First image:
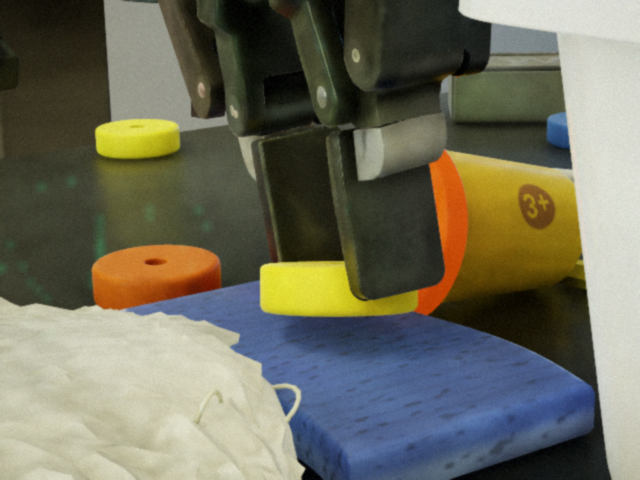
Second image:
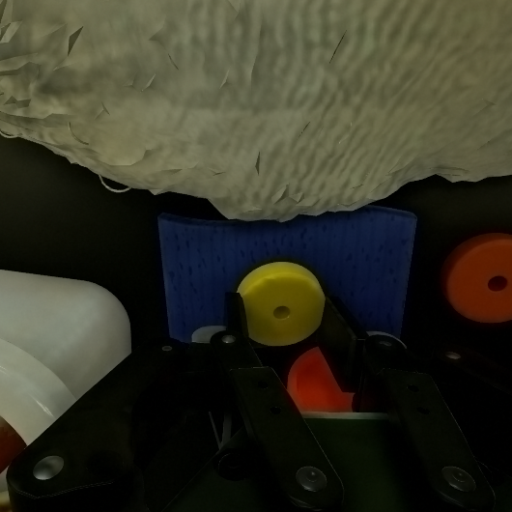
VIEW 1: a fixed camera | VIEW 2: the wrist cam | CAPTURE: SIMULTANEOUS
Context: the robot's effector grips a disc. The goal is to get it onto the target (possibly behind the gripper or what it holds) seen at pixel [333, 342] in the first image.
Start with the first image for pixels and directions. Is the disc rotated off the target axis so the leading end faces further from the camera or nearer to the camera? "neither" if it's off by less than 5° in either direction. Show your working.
If it were straight, the disc would be seen about 71° from end-on
It's seen about 86° from end-on
Its tail end leans 86 - 71 = 15° further from the camera, so its leading end points nearer to the camera
Answer: nearer
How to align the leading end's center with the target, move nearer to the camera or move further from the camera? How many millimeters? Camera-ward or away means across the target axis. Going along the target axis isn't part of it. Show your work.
The first image: leading end at (338, 310), target at (333, 342)
The second image: leading end at (277, 297), target at (278, 287)
Let g be the gap along the axis, d the offset away from the first image's camera, and s the offset to the right in the first image
s ≈ 1.3 mm
In the first image it looks 7.2 mm out along the axis: 0.94 g + 0.35 d = 7.2
In the second image it looks 0.3 mm across the axis (right is positive): 0.89 d - 0.45 s = 0.3
Solving: g = 7.3 mm, d = 1.0 mm
Answer: 1.0 mm nearer
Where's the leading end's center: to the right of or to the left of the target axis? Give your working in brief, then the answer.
Leading end at (338, 310), target at (333, 342)
Gap along the axis ≈ 7.3 mm
Pushed straight on, it lands at (339, 340)
Its miss has a component of 5.6 px to the right
Scale that way ≈ 4.31 px/mm
Offset = 5.6 / 4.31 = 1.3 mm
Answer: right
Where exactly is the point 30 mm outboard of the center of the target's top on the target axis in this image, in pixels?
(331, 216)
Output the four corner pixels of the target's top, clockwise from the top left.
(100, 311), (317, 262), (609, 377), (359, 462)
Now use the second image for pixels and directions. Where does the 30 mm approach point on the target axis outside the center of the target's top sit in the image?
(274, 320)
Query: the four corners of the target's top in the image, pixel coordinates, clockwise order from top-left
(150, 218), (418, 206), (404, 355), (171, 348)
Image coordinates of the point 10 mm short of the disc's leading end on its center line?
(281, 311)
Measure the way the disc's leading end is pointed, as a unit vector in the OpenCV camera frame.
[-0.02, -0.52, 0.86]
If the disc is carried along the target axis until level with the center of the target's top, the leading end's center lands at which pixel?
(278, 290)
